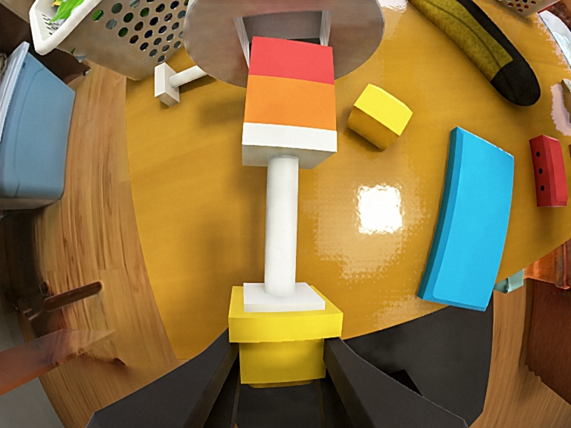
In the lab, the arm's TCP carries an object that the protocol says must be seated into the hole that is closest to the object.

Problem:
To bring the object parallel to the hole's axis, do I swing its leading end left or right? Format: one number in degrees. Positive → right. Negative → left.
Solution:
-5.7
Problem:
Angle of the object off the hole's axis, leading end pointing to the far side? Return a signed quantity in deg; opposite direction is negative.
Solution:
-1.0
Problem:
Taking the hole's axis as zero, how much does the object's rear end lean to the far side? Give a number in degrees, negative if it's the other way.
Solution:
+1.0
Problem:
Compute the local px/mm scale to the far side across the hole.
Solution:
1.5
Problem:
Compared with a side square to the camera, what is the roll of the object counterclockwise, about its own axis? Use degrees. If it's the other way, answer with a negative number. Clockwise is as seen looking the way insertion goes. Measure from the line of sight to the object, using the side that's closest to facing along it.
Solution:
-8.8
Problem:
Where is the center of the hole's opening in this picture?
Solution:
[285, 42]
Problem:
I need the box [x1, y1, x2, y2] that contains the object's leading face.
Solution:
[249, 36, 332, 83]
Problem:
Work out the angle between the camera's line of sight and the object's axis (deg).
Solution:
53.5
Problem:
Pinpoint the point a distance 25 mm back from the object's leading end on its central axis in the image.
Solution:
[284, 110]
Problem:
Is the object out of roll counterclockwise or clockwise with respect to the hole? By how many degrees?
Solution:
12.3° clockwise
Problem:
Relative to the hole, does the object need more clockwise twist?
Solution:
No.
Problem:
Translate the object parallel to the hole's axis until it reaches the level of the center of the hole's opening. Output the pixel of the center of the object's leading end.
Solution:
[285, 53]
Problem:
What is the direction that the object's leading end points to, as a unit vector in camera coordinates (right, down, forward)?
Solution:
[0.03, -1.00, 0.03]
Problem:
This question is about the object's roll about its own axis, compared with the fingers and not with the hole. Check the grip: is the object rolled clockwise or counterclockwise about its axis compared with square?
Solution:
clockwise
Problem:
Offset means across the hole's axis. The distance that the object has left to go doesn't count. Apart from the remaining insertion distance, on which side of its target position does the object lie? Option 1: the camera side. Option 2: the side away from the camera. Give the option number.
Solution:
2
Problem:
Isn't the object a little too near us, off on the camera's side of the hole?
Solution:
No
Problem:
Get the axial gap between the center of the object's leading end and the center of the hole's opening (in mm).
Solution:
5.3
